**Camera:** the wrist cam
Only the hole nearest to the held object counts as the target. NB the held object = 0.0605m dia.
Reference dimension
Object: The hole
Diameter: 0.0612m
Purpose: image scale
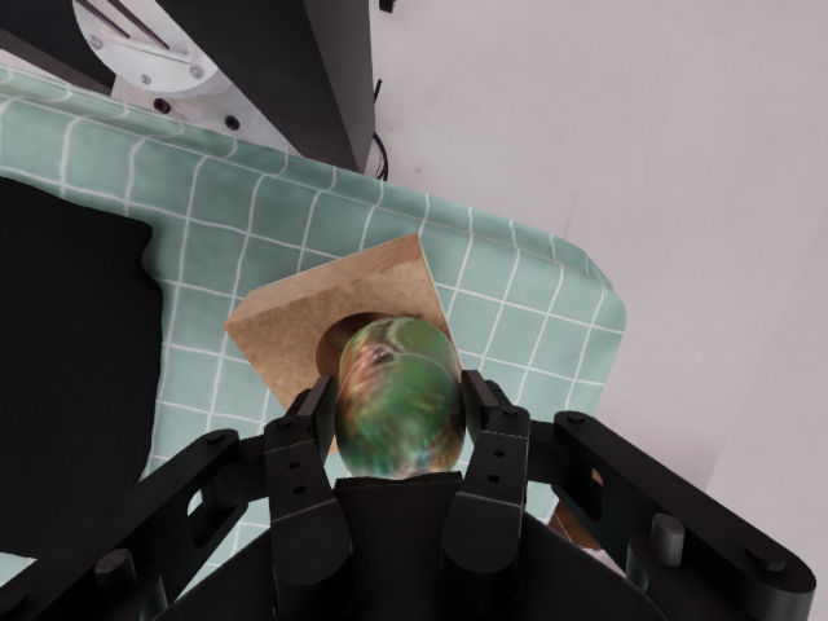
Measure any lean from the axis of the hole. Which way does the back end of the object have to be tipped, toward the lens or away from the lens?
Away from the lens
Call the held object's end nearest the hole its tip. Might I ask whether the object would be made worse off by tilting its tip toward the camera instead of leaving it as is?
No
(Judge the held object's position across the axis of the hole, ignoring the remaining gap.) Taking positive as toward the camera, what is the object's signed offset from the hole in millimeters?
+1.6 mm
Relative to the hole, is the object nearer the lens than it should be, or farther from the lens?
Nearer
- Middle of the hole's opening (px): (373, 361)
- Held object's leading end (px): (399, 369)
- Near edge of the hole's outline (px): (373, 311)
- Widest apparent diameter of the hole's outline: 114 px
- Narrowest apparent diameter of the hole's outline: 91 px
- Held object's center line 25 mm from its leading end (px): (399, 399)
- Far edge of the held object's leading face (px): (397, 417)
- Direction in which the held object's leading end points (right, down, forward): [-0.05, -0.37, 0.93]
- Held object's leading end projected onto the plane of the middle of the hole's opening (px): (398, 359)
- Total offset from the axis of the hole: 13.6 mm
